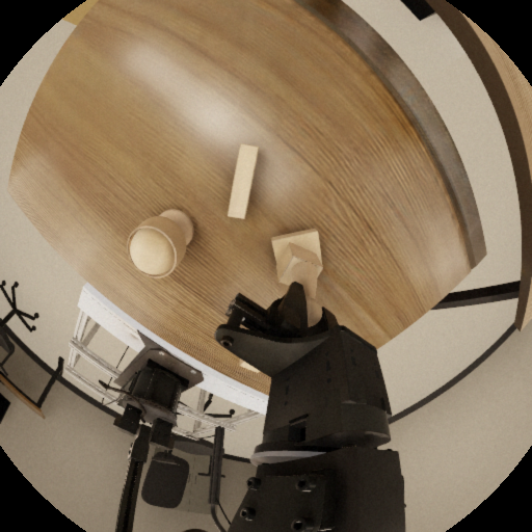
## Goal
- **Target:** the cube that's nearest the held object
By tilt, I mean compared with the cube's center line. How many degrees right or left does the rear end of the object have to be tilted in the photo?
6° right.
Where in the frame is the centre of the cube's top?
[301, 275]
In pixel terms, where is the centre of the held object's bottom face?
[303, 273]
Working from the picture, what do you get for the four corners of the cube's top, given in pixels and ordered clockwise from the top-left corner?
[293, 255], [324, 268], [307, 293], [277, 282]
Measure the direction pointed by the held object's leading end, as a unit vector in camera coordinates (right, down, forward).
[0.09, -0.50, 0.86]
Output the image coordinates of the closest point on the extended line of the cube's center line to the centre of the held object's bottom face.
[301, 276]
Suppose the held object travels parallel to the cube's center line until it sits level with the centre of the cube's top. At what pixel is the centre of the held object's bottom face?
[303, 272]
